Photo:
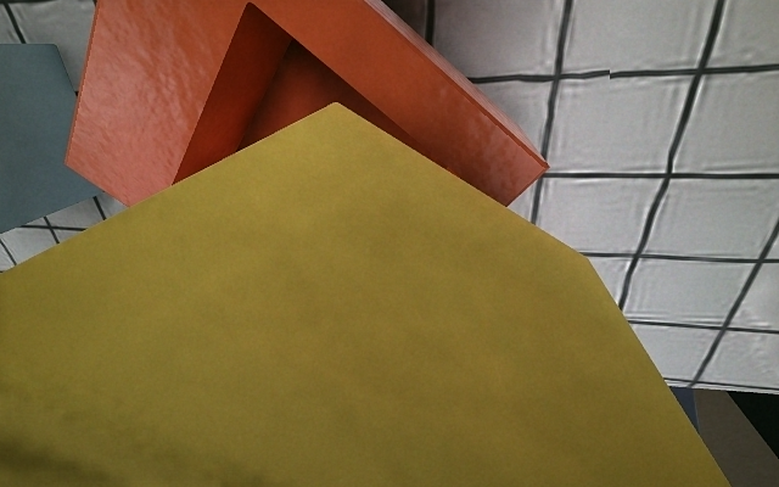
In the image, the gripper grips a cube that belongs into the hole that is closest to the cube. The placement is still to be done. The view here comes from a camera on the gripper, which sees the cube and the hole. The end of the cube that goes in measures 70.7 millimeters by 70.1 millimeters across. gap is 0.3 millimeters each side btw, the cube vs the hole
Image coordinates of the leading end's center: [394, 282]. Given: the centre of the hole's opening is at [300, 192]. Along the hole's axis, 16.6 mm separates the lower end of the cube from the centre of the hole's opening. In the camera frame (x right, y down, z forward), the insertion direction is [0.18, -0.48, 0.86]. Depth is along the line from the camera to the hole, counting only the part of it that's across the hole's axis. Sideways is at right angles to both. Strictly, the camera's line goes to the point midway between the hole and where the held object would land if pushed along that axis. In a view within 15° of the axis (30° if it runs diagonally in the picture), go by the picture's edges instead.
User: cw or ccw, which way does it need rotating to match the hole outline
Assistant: cw
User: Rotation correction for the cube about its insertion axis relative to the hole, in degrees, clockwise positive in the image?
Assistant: +7.4
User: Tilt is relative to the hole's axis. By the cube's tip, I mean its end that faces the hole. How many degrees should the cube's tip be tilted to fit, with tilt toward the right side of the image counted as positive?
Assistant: 1.5°
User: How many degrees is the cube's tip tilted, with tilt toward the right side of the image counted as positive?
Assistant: -1.5°
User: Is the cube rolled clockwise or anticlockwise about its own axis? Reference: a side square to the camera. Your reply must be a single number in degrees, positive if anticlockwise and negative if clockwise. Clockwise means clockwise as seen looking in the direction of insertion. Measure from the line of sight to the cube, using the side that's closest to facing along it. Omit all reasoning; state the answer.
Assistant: -18.9
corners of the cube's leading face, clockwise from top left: [335, 98], [589, 257], [432, 398], [245, 301]
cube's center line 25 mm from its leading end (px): [378, 349]
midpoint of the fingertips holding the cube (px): [369, 370]
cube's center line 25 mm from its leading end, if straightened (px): [376, 347]
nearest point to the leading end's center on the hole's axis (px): [276, 214]
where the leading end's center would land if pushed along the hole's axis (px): [403, 252]
